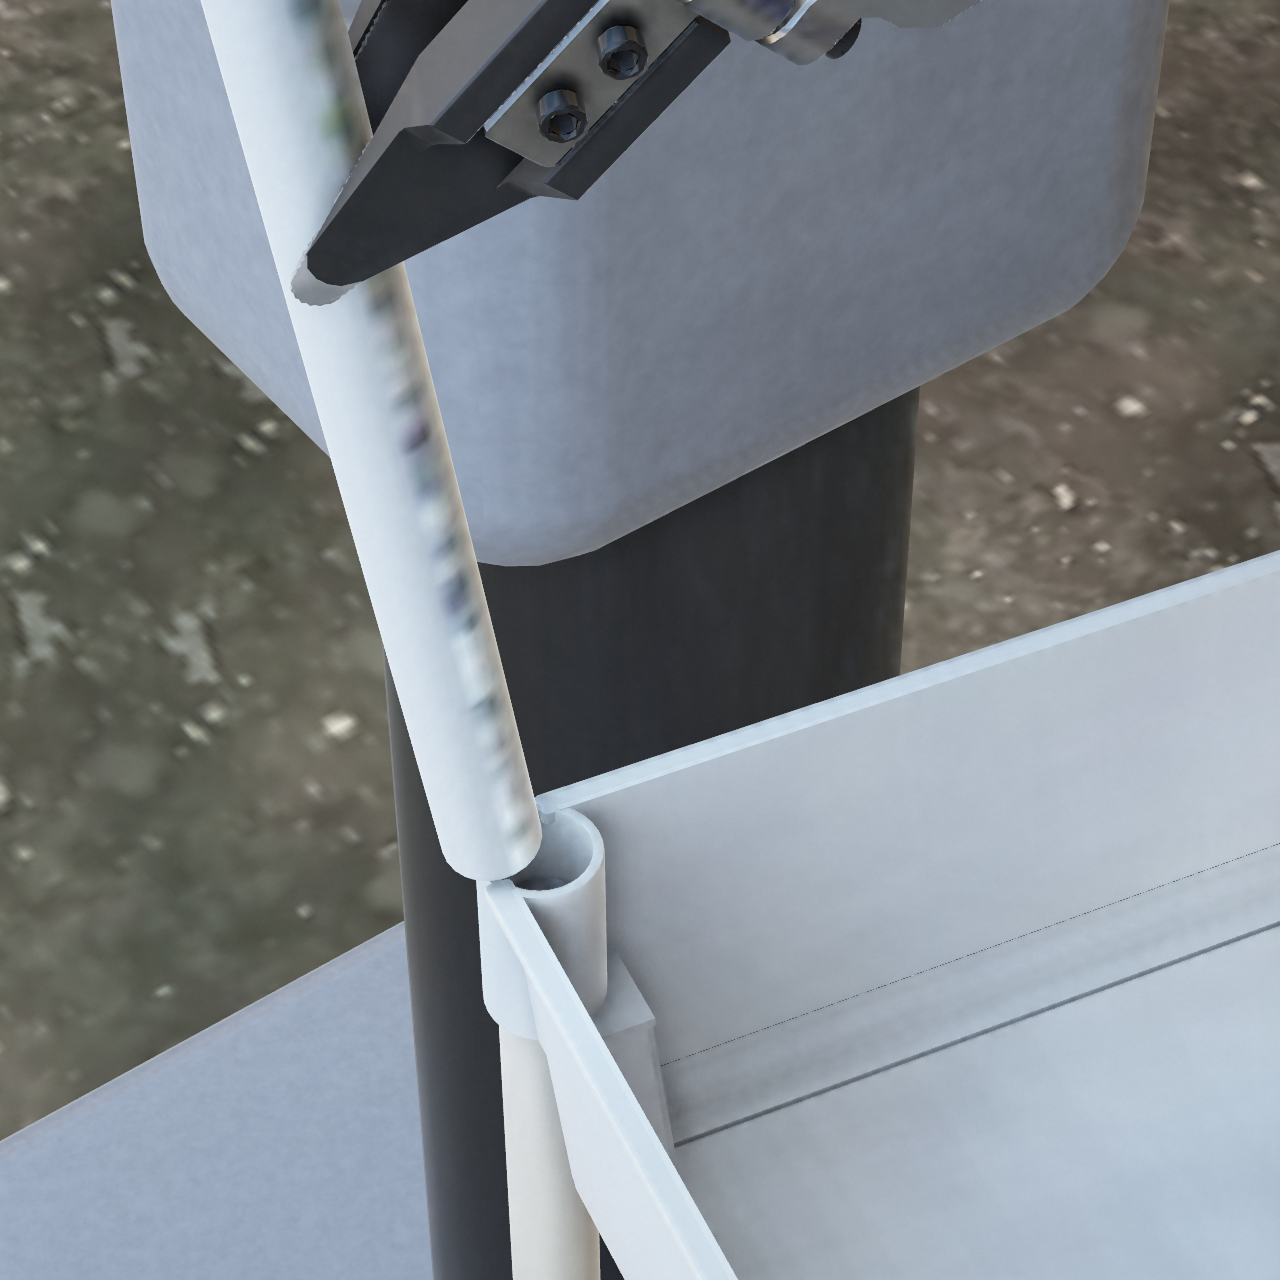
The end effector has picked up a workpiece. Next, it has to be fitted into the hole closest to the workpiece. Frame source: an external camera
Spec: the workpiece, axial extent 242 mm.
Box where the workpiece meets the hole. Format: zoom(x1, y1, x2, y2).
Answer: zoom(250, 530, 770, 1050)
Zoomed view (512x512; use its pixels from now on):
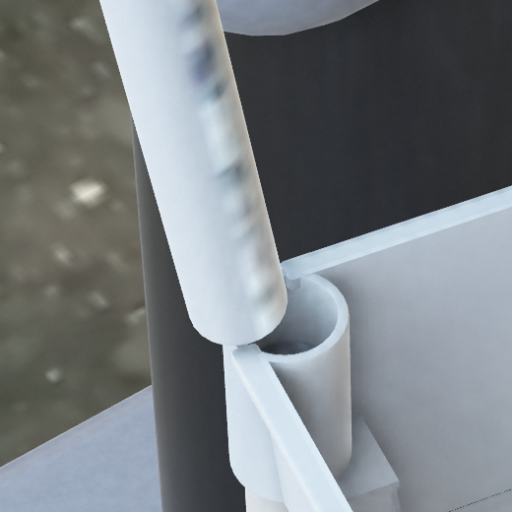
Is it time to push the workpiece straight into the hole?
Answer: Not yet. Tilt the workpiece's rear end 7° right and 6° away from the camera, pivoting on its lower end. Move the workpiece 7 mm right and 1 mm away from the camera. Then guide it straight in.
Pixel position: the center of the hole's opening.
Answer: (285, 314)
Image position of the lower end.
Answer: (238, 305)
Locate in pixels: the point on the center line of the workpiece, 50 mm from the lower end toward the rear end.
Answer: (180, 83)
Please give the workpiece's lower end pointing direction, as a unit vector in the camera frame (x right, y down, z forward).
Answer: [0.12, 0.63, 0.77]
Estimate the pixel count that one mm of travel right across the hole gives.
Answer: 7.0
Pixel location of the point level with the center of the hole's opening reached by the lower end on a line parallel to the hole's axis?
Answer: (239, 321)
